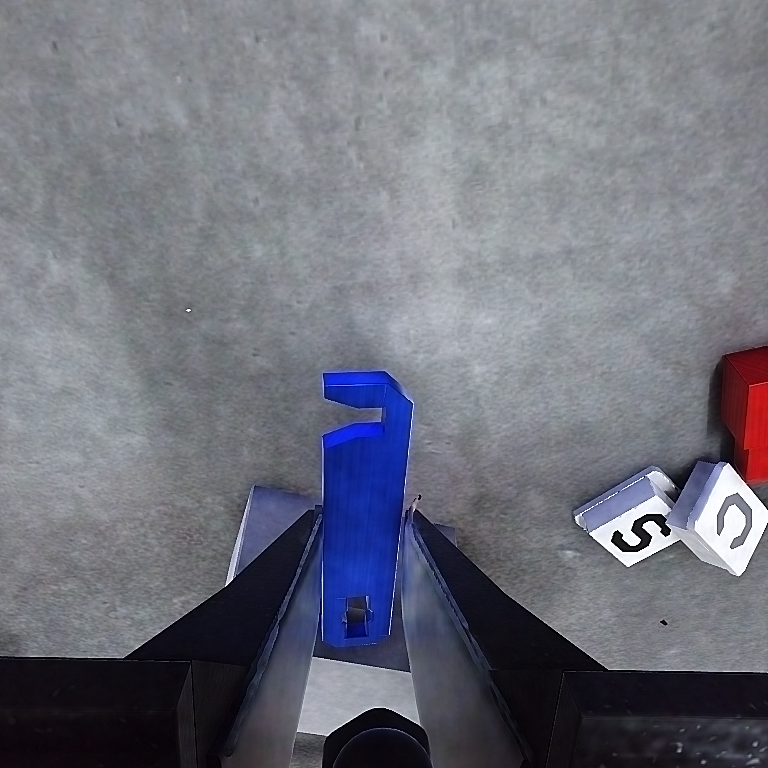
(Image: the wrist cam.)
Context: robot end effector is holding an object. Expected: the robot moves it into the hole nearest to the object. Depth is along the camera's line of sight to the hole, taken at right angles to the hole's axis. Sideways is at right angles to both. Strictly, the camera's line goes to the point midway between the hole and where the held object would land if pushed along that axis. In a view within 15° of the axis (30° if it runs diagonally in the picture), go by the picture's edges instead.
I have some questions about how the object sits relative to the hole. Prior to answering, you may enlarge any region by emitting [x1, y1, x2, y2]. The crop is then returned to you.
[250, 460, 550, 760]
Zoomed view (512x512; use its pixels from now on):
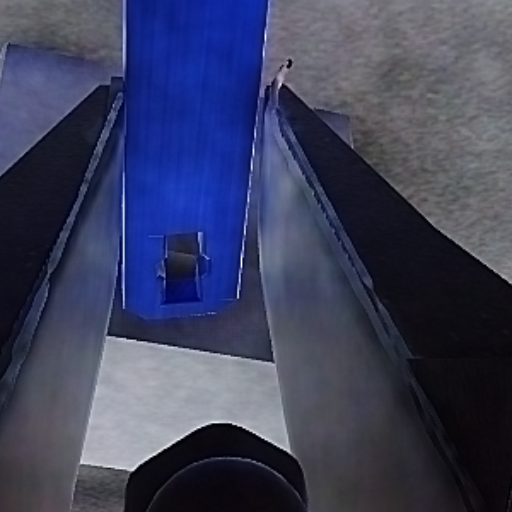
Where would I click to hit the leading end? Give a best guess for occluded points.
x=179, y=305
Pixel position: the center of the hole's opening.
x=172, y=267
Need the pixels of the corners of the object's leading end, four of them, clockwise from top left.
x=132, y=296, x=222, y=288, x=226, y=313, x=134, y=322
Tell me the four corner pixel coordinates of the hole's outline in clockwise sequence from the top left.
x=116, y=241, x=226, y=261, x=227, y=294, x=114, y=274
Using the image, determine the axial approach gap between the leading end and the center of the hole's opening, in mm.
6.3
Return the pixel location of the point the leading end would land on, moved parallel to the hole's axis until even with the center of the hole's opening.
x=167, y=329
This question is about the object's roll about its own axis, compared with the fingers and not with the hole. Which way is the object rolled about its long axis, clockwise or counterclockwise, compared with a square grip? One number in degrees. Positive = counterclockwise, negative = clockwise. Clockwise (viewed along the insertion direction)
7
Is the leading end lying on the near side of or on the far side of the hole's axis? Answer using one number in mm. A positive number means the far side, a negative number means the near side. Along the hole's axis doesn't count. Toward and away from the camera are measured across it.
-9.7
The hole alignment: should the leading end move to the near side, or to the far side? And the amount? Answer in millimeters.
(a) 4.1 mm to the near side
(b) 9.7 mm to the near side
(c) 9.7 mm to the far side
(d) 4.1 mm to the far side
c
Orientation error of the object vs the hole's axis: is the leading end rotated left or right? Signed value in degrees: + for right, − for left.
14
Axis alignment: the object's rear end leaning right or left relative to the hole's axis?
left
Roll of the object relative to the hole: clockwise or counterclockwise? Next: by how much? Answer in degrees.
7 degrees counterclockwise
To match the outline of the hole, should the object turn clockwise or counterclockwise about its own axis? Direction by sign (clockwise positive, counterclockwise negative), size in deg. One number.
7
